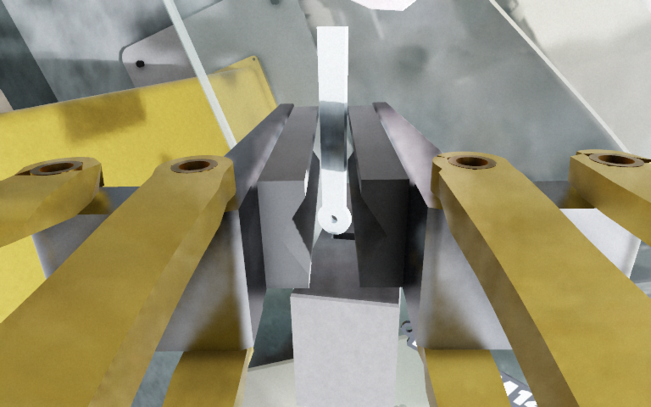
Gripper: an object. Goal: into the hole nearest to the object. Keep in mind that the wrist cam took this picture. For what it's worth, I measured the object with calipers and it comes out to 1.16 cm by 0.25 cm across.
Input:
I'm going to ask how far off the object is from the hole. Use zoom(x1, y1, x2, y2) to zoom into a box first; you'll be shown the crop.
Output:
zoom(250, 100, 410, 260)
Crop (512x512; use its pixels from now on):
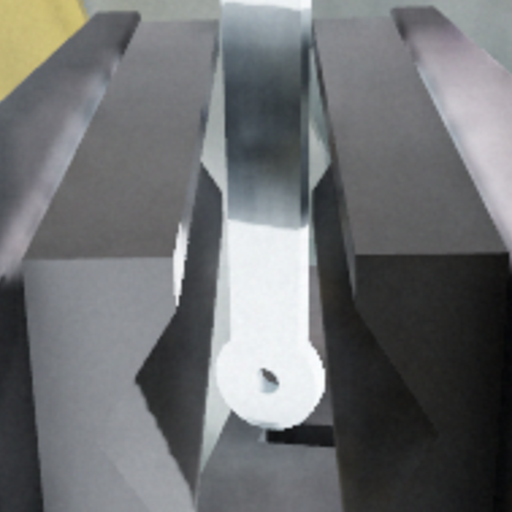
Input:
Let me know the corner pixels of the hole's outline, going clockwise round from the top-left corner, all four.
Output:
(266, 421), (396, 430), (392, 452), (257, 442)
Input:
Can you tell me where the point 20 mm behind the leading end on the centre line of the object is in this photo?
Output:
(268, 254)
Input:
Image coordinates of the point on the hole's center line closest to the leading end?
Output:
(327, 434)
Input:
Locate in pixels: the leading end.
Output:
(270, 423)
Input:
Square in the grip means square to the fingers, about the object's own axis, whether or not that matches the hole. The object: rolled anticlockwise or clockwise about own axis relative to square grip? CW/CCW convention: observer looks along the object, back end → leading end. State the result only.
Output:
clockwise
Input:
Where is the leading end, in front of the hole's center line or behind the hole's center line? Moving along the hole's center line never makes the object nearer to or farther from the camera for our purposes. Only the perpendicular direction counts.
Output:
behind
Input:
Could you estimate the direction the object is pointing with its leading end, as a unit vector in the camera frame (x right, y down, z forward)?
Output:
[0.02, 0.90, 0.44]
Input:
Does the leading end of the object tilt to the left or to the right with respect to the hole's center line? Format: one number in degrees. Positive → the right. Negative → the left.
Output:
-0.1
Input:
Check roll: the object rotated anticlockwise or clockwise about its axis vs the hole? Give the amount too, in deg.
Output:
clockwise, 11.8 deg
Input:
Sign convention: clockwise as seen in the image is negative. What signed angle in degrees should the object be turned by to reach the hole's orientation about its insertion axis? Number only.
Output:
11.8
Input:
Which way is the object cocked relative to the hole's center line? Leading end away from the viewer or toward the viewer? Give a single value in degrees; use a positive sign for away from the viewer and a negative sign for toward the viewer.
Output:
4.3
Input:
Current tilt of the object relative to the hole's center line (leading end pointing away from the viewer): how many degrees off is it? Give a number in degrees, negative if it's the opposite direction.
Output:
4.3
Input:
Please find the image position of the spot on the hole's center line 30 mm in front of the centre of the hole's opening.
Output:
(329, 163)
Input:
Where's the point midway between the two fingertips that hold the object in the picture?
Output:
(266, 126)
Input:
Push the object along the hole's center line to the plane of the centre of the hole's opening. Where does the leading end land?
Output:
(270, 424)
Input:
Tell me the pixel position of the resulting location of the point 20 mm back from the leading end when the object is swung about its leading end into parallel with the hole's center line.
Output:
(268, 249)
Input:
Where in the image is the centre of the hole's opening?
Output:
(327, 436)
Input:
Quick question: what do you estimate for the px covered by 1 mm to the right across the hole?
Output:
9.4
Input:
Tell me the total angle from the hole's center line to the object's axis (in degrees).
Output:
4.3 deg
